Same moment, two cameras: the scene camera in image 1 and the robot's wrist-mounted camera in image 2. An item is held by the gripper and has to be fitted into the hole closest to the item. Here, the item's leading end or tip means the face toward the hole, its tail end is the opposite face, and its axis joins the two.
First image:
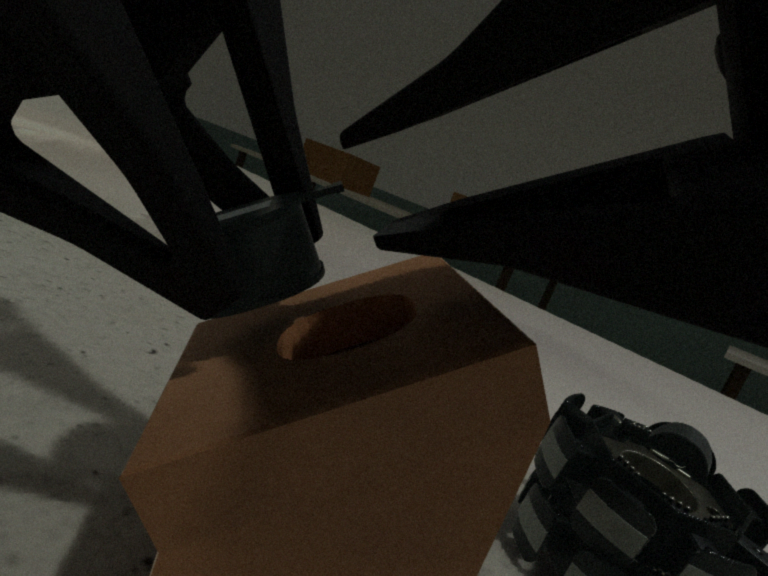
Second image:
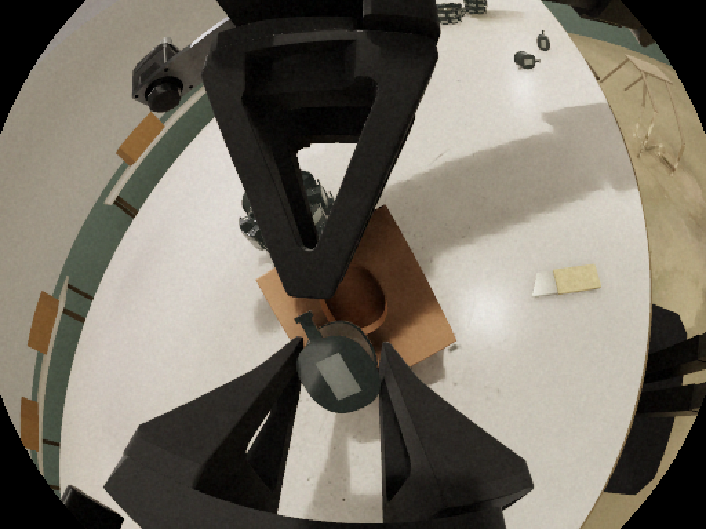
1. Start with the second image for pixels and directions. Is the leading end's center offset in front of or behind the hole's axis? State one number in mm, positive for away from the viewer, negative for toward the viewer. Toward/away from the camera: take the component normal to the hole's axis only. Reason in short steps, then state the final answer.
The second image: leading end at (342, 356), hole at (352, 301)
The first image: leading end at (262, 289), hole at (346, 324)
Let g be the gap along the axis, d the offset away from the second image's camera, and s the offset to the right in the second image
s ≈ 0.6 mm
In the second image it looks 24.9 mm out along the axis: 0.2 g + 0.98 d - 0.01 s = 24.9
In the first image it looks 14.9 mm out along the axis: 0.93 g + 0.25 d - 0.27 s = 14.9
Solving: g = 9.9 mm, d = 23.4 mm
=> 23.4
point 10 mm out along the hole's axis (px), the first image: (334, 285)
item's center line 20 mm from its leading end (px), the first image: (234, 215)
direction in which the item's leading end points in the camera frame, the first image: [0.26, 0.90, 0.34]
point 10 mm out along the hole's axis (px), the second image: (351, 306)
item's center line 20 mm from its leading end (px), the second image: (338, 377)
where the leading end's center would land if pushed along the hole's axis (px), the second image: (344, 348)
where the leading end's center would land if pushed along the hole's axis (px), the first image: (275, 324)
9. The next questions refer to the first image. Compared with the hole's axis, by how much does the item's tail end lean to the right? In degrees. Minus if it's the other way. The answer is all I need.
-1
